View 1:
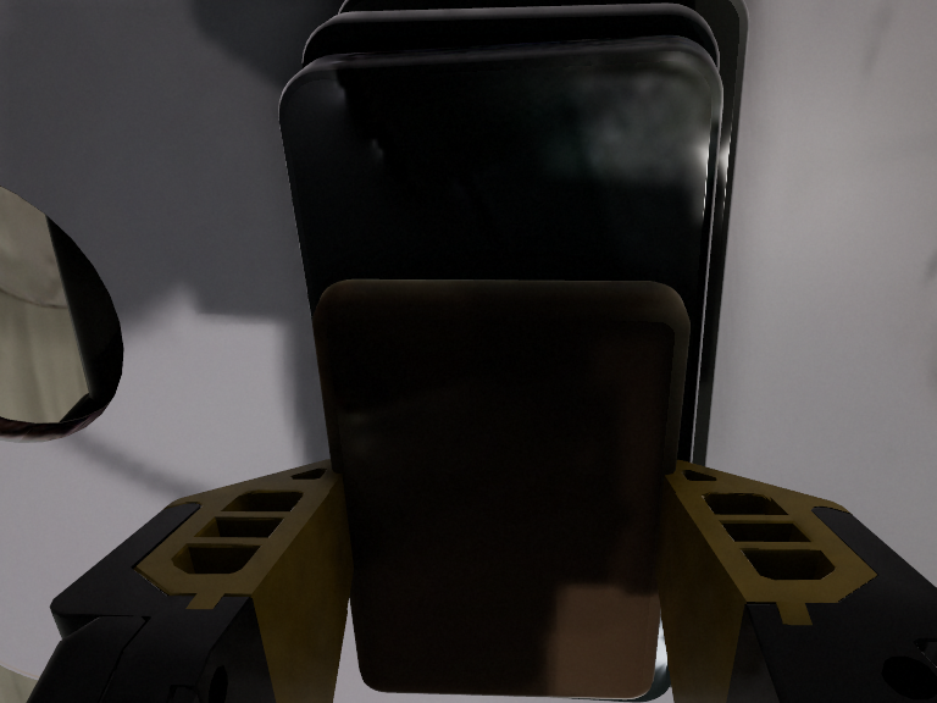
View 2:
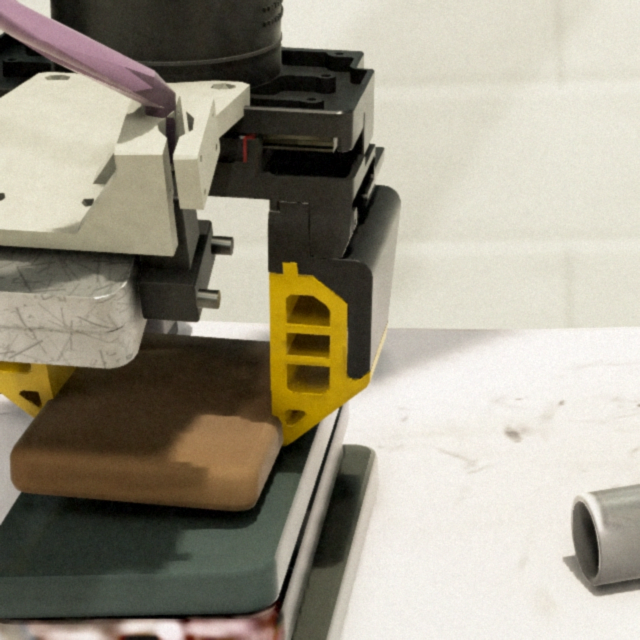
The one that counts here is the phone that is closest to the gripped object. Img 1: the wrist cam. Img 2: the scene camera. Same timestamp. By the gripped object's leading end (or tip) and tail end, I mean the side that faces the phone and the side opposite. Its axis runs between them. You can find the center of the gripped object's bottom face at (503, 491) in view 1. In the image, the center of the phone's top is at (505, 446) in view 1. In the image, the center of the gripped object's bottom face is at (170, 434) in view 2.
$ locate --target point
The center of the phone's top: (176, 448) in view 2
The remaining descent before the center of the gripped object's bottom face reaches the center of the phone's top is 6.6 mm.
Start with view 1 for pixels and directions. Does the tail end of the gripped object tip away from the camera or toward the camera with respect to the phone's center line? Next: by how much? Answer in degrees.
1.3 degrees toward
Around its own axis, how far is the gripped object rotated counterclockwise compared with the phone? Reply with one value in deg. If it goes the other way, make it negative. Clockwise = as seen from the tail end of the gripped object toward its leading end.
-1.4
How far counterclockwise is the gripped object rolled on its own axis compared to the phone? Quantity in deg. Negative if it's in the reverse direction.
-1.4
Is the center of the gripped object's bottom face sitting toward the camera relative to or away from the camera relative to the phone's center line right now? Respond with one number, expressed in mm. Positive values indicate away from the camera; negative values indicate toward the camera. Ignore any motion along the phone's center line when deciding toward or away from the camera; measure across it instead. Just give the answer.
6.1
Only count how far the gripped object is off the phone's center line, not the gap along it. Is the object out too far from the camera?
Yes
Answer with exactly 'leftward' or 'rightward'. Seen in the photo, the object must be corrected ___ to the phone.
leftward
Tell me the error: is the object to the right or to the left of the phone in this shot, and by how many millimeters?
To the right, 1.1 millimeters
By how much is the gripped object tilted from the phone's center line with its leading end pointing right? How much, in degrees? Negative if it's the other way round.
-5.2
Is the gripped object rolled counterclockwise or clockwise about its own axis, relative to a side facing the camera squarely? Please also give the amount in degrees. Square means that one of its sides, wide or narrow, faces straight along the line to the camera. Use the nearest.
1.6 degrees counterclockwise
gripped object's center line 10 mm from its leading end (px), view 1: (502, 524)
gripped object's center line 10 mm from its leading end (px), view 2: (170, 399)
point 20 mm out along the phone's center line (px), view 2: (169, 379)
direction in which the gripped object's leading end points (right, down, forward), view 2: [-0.02, 0.94, 0.33]
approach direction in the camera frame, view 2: [0.07, 0.94, 0.32]
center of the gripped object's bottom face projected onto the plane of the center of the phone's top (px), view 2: (172, 457)
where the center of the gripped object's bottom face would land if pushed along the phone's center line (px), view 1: (506, 470)
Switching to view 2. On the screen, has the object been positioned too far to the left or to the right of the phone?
It has been positioned too far to the left.
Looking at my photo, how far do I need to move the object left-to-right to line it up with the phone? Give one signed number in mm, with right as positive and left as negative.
+1.4 mm
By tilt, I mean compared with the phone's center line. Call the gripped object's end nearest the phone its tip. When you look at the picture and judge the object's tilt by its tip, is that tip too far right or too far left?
The tip is too far left.
